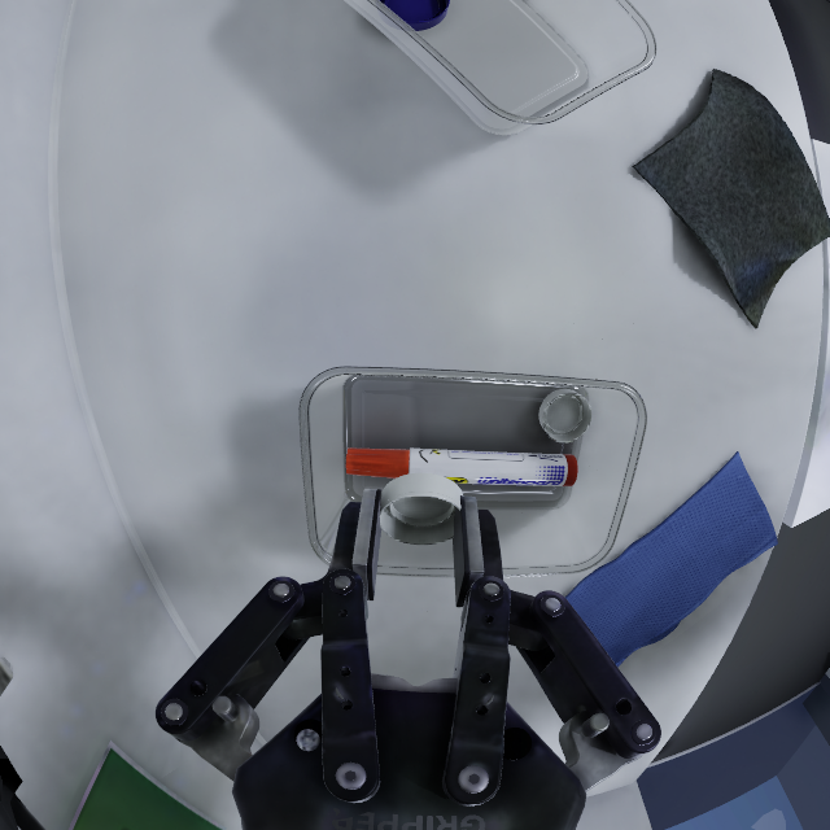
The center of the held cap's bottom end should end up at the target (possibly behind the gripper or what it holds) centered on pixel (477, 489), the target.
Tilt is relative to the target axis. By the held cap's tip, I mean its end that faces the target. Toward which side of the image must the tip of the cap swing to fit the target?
Left
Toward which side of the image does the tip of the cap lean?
Right
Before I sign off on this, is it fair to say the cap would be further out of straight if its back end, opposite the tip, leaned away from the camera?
Yes
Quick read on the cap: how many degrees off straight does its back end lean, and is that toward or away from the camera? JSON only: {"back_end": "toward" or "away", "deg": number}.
{"back_end": "away", "deg": 21}
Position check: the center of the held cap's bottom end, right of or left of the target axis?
left
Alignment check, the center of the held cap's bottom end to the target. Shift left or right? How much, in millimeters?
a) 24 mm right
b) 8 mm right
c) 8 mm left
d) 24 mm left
a
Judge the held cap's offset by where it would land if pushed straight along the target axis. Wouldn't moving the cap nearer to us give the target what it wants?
No
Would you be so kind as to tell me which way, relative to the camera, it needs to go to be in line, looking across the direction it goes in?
Away from the camera
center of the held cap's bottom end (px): x=422, y=499
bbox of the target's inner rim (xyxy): [302, 372, 650, 568]
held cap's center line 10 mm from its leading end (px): x=421, y=520
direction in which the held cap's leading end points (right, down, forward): [0.02, -0.65, 0.76]
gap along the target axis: 32 mm
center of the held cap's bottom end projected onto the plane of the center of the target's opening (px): x=421, y=463
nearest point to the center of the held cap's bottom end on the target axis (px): x=487, y=527
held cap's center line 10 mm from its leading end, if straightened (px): x=422, y=513
